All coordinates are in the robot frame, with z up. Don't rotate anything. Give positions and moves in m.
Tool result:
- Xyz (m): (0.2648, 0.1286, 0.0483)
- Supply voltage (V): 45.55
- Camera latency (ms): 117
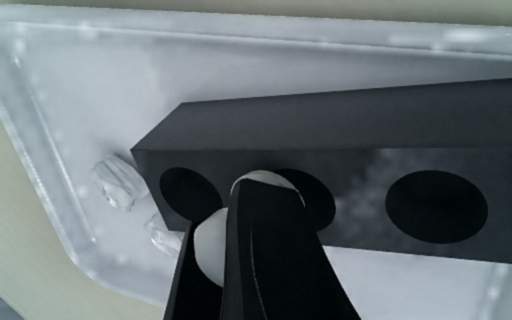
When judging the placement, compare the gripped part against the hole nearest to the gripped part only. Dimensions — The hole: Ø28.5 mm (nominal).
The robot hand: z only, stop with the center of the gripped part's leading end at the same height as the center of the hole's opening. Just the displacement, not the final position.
(0.0000, 0.0000, -0.0036)
